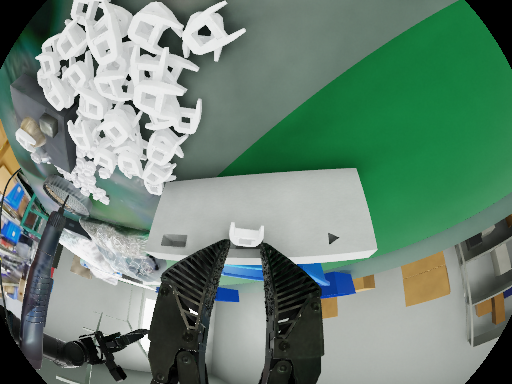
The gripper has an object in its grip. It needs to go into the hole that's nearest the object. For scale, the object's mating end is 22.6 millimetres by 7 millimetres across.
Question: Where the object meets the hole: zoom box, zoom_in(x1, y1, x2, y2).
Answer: zoom_in(200, 200, 300, 300)
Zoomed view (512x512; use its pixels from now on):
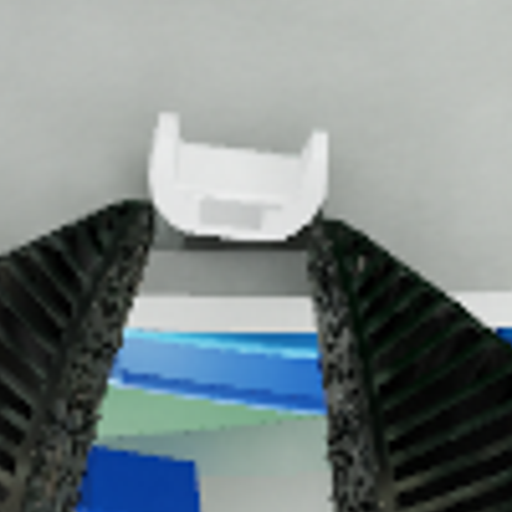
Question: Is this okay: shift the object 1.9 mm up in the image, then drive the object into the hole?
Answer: No. Swing the object's back end 16 deg left and 3 deg up in the image, pivoting on its leading end. Roll it 2 deg counterclockwise, as seen from its back end. Then make that move, and slide it straight in.
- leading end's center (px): (230, 216)
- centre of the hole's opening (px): (235, 215)
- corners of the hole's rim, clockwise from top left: (154, 180), (325, 177), (322, 251), (147, 251)
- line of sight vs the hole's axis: 24 deg
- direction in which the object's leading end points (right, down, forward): [-0.10, 0.53, 0.84]
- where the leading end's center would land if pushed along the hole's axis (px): (237, 226)
